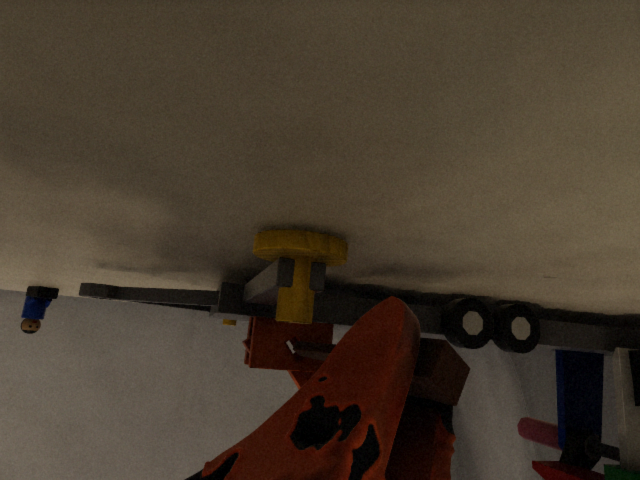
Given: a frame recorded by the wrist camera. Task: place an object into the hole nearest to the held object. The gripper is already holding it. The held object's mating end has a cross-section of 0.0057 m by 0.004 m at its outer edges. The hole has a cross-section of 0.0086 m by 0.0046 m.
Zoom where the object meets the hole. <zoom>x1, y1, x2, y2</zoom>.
<zoom>250, 310, 350, 410</zoom>
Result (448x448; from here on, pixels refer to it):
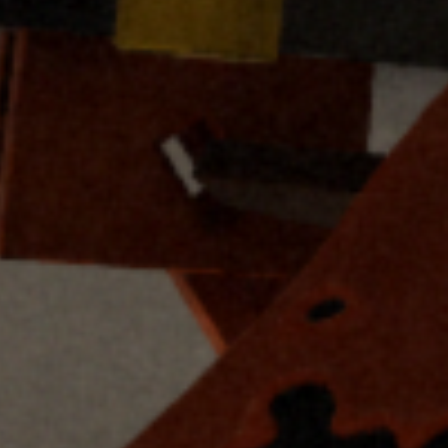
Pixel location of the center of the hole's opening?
[208, 172]
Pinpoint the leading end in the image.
[216, 171]
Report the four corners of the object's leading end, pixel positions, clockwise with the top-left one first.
[210, 136], [245, 168], [222, 206], [187, 174]
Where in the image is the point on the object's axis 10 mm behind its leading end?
[283, 182]
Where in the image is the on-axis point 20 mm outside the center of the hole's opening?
[262, 180]
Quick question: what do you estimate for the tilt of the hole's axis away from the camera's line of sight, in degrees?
13
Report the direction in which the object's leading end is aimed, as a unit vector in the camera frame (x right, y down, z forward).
[-0.61, 0.10, 0.78]
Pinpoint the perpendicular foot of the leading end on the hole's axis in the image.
[214, 173]
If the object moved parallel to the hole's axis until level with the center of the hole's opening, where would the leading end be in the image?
[211, 170]
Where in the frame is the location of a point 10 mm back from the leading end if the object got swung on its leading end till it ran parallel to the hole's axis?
[242, 174]
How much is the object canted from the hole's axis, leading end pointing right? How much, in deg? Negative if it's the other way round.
-22
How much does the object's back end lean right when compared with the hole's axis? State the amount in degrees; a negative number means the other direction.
+22
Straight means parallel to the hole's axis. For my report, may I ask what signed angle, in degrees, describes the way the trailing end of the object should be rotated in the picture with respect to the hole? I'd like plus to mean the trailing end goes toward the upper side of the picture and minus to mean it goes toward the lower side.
+4°
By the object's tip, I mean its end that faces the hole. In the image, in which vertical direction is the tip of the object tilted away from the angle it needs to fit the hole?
Up
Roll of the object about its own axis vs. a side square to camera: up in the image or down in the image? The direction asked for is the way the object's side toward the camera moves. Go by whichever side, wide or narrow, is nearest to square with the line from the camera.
Up
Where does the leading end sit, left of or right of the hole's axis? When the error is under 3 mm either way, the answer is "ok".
ok
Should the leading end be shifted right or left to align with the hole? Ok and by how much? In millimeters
0 mm
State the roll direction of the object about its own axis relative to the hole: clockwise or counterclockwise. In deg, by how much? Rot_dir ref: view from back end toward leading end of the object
20° counterclockwise
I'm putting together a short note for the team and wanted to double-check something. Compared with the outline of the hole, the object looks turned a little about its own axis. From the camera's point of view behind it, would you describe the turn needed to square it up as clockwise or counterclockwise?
Clockwise
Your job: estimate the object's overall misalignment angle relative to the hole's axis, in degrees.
23
